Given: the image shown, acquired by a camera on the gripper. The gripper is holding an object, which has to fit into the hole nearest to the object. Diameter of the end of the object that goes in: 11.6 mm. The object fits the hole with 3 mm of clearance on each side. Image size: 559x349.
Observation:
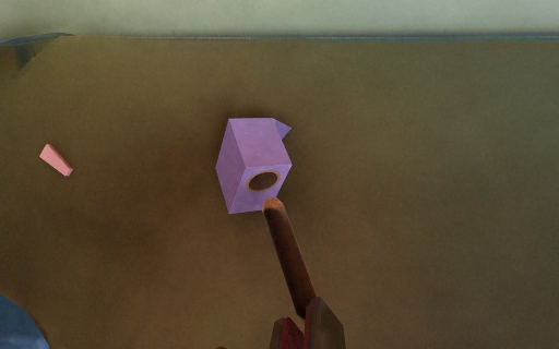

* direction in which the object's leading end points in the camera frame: [-0.30, -0.79, 0.54]
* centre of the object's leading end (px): (270, 200)
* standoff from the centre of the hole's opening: 16.7 mm
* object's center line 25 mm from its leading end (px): (284, 242)
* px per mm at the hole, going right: 1.8
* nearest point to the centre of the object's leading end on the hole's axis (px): (272, 205)

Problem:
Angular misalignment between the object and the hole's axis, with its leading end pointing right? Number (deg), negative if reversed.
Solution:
0.8

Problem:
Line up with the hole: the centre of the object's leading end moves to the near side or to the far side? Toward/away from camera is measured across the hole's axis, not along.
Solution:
far side

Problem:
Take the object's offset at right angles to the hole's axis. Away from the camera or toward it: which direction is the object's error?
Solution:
Toward the camera.
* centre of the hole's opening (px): (263, 181)
